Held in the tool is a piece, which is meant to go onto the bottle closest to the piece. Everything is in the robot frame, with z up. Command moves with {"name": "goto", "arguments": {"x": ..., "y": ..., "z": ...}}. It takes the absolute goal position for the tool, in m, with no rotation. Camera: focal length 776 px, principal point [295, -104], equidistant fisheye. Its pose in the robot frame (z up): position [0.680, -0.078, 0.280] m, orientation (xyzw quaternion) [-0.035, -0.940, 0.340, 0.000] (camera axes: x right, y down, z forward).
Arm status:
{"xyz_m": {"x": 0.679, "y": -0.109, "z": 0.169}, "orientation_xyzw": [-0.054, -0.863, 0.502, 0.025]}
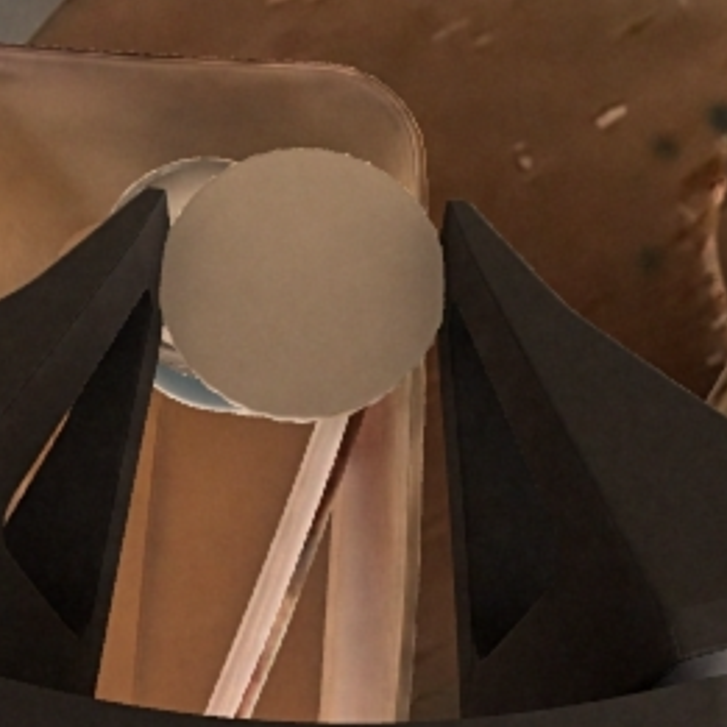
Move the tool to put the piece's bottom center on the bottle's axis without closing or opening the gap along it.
{"name": "goto", "arguments": {"x": 0.695, "y": -0.117, "z": 0.169}}
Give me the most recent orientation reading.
[-0.054, -0.863, 0.502, 0.025]
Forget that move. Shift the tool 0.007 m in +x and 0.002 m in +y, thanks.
{"name": "goto", "arguments": {"x": 0.686, "y": -0.107, "z": 0.169}}
